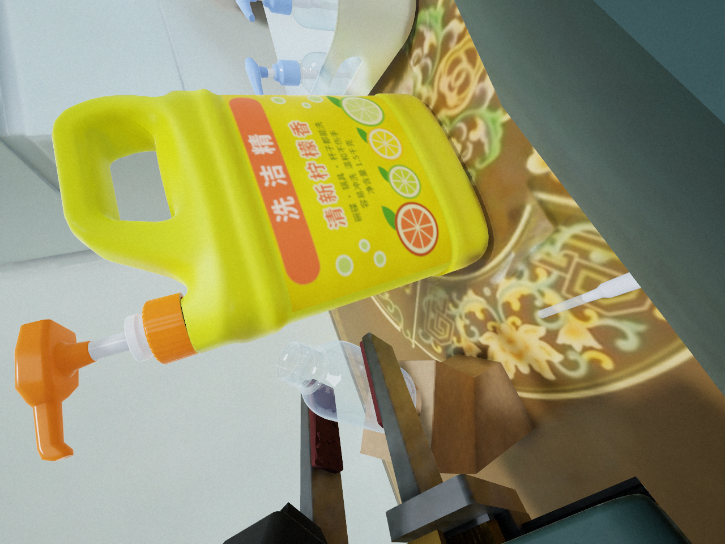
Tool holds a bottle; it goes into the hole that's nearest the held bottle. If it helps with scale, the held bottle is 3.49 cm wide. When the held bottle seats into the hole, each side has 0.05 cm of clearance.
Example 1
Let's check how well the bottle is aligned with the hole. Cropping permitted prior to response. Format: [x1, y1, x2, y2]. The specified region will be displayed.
[290, 244, 590, 544]
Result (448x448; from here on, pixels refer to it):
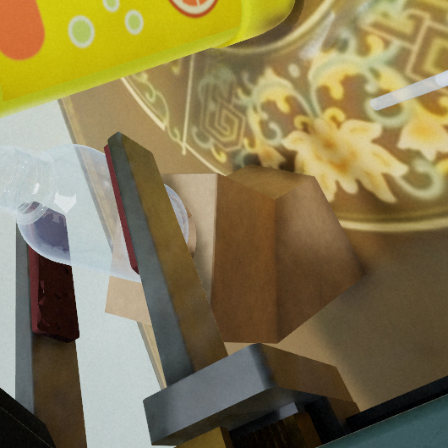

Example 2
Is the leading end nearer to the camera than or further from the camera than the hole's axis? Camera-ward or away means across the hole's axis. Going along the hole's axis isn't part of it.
nearer

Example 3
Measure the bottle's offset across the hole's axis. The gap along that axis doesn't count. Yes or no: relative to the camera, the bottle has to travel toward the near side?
No

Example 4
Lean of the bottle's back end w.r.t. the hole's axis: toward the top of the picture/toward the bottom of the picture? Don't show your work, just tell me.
up

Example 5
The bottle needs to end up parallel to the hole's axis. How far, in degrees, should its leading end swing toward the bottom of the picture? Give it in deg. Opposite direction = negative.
-3

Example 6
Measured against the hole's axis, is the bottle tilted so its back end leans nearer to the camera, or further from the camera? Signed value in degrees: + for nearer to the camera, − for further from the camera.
1
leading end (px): (152, 231)
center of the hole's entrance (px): (160, 237)
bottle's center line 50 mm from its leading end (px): (56, 195)
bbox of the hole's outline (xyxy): [129, 194, 196, 285]
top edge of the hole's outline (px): (168, 195)
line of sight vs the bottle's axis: 38 deg
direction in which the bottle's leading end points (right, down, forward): [0.65, 0.48, 0.59]
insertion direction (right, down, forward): [0.67, 0.43, 0.60]

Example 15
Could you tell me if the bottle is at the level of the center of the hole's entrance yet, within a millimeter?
no
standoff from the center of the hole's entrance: 26.2 mm
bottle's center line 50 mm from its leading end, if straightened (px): (52, 204)
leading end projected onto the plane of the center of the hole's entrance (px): (191, 242)
